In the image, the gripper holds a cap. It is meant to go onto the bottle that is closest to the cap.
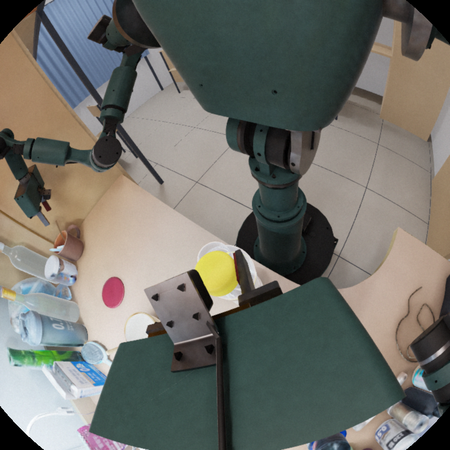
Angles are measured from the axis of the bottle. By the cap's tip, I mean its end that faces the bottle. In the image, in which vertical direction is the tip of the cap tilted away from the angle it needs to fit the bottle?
Down

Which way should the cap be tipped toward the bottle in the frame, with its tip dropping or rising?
rising

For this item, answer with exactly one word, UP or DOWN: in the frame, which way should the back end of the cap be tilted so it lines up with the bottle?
DOWN

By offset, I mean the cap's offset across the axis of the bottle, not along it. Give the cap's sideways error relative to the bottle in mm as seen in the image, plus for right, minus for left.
+10.4 mm

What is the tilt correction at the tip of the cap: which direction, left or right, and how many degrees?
Left, 6.8°

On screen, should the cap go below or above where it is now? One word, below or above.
above
